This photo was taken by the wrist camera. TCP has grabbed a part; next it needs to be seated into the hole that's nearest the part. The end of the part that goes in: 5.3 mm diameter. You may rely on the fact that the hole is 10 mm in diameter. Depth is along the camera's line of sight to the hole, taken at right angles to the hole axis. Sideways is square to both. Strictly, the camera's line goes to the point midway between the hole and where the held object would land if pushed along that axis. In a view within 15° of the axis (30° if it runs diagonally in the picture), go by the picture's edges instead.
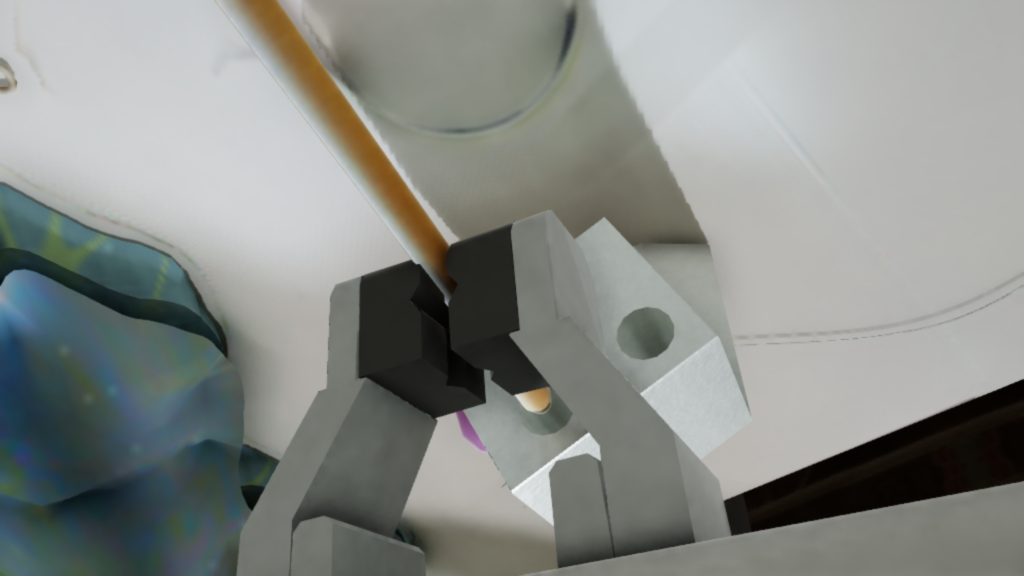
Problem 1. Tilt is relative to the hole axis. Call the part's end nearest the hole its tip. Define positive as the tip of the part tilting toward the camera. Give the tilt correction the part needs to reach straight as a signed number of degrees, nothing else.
-11

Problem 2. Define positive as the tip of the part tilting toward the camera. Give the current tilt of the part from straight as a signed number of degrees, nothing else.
11

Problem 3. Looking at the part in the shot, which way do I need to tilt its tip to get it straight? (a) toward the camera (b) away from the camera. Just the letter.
b
